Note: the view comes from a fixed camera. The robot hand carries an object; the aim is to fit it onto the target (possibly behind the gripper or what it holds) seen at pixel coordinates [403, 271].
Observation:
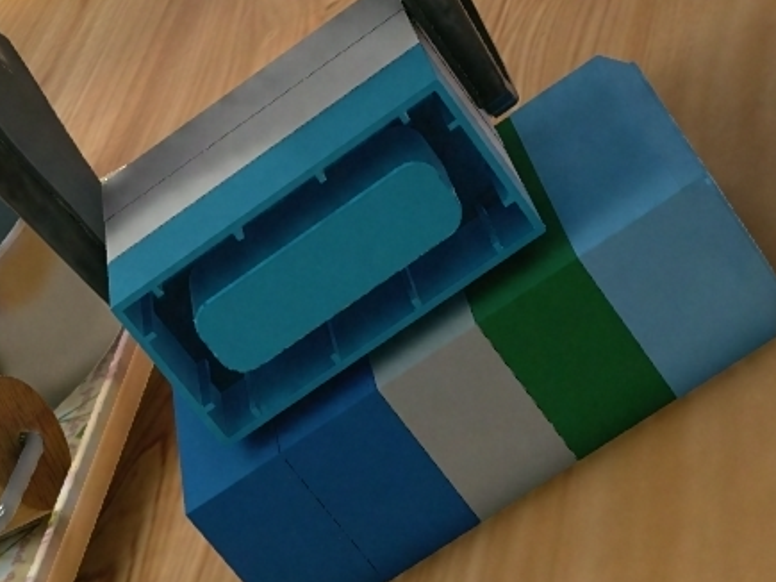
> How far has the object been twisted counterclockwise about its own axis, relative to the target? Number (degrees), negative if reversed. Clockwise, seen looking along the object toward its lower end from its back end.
1
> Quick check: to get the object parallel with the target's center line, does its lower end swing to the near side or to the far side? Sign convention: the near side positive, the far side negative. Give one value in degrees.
-1
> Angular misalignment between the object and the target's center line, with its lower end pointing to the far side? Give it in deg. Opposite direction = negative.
-1
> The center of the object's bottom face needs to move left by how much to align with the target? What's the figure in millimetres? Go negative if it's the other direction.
-5.7
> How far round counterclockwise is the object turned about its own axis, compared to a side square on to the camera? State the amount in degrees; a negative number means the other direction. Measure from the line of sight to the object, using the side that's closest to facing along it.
-8
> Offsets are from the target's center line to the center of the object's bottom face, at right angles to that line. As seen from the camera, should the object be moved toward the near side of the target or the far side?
near
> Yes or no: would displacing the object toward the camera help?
Yes
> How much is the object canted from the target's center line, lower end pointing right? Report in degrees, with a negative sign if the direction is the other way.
0
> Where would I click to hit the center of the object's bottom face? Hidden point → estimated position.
x=362, y=272
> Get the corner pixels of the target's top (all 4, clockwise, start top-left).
x=166, y=344, x=604, y=47, x=690, y=183, x=183, y=516
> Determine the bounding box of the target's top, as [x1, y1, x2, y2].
[166, 47, 690, 516]
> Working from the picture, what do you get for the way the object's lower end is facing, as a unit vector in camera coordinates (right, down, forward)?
[0.58, 0.71, 0.40]
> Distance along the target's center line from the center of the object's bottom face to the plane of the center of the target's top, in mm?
2.7 mm
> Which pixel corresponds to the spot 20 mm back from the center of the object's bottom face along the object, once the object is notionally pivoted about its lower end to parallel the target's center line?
x=296, y=186
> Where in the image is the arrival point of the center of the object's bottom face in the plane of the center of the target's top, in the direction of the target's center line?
x=370, y=283
